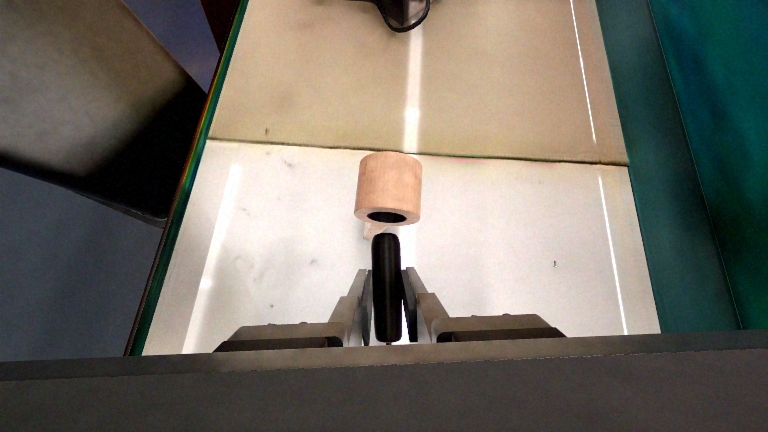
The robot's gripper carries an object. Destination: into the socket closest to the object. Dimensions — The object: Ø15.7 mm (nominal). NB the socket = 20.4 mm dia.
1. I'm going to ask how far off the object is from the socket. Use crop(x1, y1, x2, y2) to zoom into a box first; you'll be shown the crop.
crop(310, 190, 470, 350)
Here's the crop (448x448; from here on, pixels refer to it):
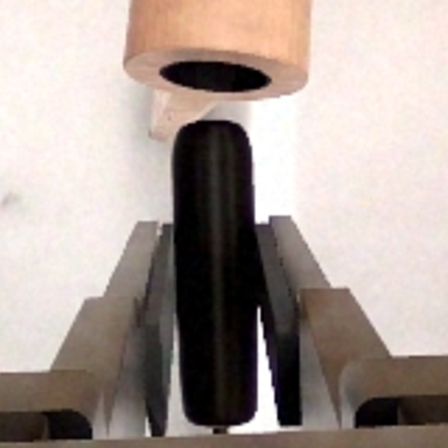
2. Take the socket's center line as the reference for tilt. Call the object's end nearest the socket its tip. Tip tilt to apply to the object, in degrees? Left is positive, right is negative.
-6°
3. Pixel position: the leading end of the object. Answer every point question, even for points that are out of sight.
(211, 124)
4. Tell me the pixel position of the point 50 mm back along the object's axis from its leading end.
(219, 402)
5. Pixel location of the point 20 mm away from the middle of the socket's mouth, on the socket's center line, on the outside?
(207, 178)
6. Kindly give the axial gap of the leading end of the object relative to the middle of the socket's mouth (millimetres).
9.4 mm
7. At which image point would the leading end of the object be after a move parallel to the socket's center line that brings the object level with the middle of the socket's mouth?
(214, 77)
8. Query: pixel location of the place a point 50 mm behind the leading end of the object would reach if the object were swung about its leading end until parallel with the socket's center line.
(188, 402)
